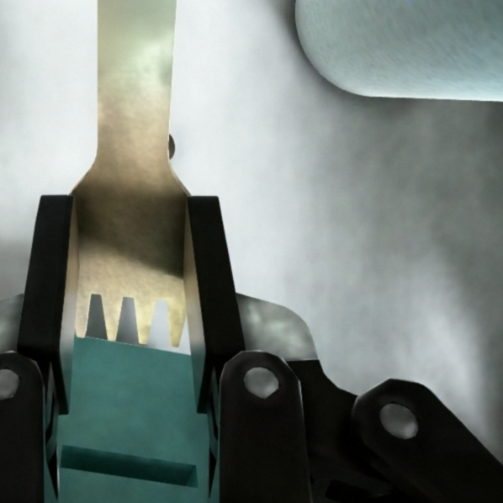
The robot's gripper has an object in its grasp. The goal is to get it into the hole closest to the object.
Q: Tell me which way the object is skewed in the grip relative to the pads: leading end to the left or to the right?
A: Left

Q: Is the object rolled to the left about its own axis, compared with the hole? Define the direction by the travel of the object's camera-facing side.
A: Yes

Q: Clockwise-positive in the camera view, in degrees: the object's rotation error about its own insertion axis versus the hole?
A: 6.8°

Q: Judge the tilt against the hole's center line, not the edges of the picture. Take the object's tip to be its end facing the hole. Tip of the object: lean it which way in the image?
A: Left

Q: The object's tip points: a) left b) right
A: b

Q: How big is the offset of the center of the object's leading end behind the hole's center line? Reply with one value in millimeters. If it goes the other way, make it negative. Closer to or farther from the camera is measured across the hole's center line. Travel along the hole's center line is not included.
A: 19.8
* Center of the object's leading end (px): (127, 339)
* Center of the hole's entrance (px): (130, 466)
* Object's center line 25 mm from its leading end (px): (129, 255)
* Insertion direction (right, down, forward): [-0.23, 0.82, 0.52]
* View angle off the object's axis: 45.8°
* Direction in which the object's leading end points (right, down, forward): [-0.02, 0.87, 0.49]
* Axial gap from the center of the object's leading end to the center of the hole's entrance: 16.6 mm
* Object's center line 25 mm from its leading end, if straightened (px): (154, 261)
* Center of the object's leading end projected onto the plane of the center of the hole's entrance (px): (112, 383)
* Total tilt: 12.7°
